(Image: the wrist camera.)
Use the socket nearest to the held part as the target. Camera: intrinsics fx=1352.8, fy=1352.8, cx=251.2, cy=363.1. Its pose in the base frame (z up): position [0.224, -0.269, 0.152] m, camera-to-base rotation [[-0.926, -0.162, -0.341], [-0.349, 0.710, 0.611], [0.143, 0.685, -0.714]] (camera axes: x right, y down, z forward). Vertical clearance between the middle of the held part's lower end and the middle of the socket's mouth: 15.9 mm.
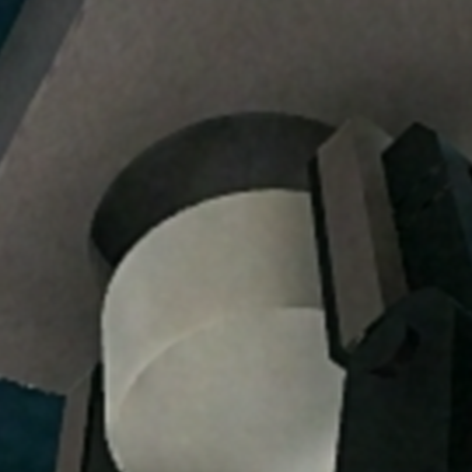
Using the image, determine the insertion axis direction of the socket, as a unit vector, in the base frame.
[0.00, 0.00, -1.00]

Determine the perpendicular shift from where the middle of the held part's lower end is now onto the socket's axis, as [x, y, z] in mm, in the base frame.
[-1.1, 1.8, 0.0]

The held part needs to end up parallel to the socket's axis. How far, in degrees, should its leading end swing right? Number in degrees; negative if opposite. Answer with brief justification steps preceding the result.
Leading end at [262, 319]
10 mm back along its center line: [271, 381]
If it were straight, that would be at [276, 381]
The difference has a component of 5.1 px left
At about 9.29 px/mm, that's 5.1 / 9.29 = 0.5 mm
Its rear end leans asin(0.5 / 10) = 3° that way, so its leading end points right
Answer: -3

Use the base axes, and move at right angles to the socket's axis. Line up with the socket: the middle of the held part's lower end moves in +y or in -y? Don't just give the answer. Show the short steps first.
Move right ≈ 0.1 mm, along [-0.86, -0.51, 0.00]
Move away from the camera ≈ 2.2 mm, along [-0.51, 0.86, 0.00]
y: 0.1 × -0.51 + 2.2 × 0.86 = 1.8 mm
Answer: +y

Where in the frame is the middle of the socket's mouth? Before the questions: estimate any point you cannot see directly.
[246, 246]

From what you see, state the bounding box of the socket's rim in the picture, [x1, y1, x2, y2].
[88, 111, 400, 361]

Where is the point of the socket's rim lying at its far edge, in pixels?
[271, 356]

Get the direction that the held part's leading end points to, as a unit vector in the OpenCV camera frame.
[-0.09, -0.69, 0.72]

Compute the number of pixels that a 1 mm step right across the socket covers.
8.2

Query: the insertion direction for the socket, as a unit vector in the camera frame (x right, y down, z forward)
[-0.14, -0.68, 0.71]

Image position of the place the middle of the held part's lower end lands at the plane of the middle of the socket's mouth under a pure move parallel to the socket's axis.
[243, 233]
